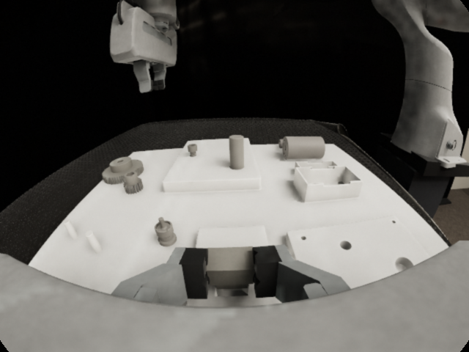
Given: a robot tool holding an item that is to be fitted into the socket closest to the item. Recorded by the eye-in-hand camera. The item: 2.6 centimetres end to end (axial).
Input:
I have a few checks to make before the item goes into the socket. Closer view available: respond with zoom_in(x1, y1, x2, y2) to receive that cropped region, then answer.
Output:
zoom_in(190, 230, 290, 330)
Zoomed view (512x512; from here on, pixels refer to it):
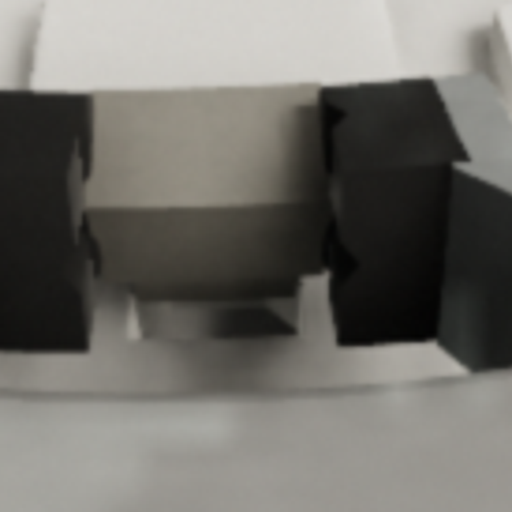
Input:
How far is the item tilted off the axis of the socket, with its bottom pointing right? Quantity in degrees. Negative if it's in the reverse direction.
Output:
0
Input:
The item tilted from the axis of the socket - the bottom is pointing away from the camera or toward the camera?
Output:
away
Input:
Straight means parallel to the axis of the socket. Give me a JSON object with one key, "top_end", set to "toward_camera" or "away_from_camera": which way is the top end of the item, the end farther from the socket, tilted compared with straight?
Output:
{"top_end": "toward_camera"}
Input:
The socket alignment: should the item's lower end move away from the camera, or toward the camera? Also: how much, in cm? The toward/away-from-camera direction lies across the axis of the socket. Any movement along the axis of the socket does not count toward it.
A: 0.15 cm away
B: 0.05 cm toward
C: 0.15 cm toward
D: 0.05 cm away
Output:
C
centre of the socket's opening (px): (215, 299)
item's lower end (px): (215, 267)
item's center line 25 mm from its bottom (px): (207, 149)
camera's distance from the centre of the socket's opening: 11.5 cm
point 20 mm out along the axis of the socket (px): (206, 194)
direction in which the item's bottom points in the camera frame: [0.02, 0.82, 0.57]
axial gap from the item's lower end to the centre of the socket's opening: 0.44 cm
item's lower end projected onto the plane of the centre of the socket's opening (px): (216, 287)
